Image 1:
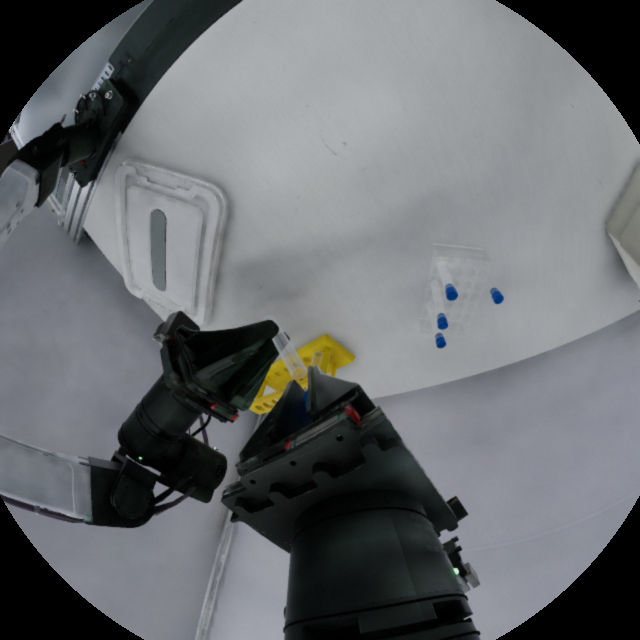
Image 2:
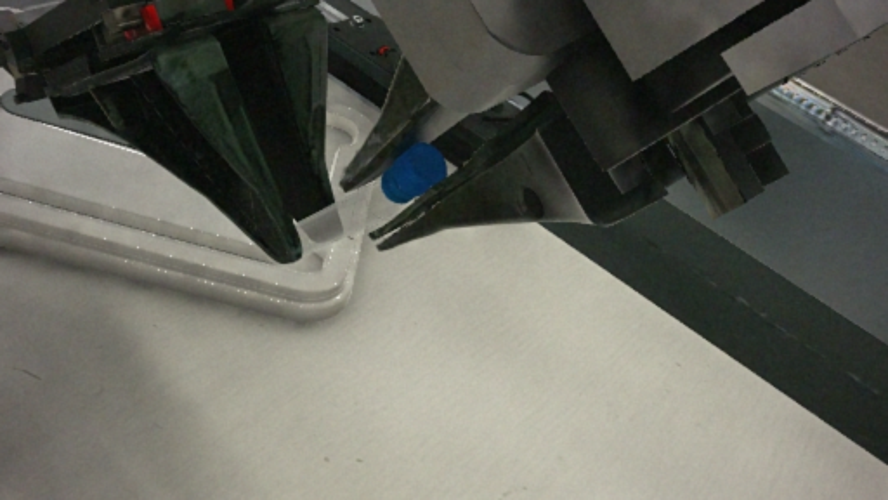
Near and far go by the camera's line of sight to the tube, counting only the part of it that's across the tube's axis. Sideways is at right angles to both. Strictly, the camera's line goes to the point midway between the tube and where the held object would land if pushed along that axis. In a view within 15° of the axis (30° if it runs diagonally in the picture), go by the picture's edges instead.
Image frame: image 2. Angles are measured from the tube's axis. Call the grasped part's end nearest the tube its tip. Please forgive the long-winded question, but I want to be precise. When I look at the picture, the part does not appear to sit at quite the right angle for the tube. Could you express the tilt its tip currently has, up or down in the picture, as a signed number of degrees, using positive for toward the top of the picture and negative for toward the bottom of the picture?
-6.7°
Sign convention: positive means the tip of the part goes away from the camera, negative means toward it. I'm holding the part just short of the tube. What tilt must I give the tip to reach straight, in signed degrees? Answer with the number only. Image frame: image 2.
5.7
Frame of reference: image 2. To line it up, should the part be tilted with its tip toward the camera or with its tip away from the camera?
Tilt it 5.7° with its tip away from the camera.
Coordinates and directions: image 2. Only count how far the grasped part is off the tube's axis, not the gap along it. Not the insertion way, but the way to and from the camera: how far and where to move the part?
6 mm farther from the camera
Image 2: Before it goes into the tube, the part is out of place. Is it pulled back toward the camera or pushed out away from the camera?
Pulled back
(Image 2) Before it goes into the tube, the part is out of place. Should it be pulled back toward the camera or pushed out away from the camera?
Pushed out
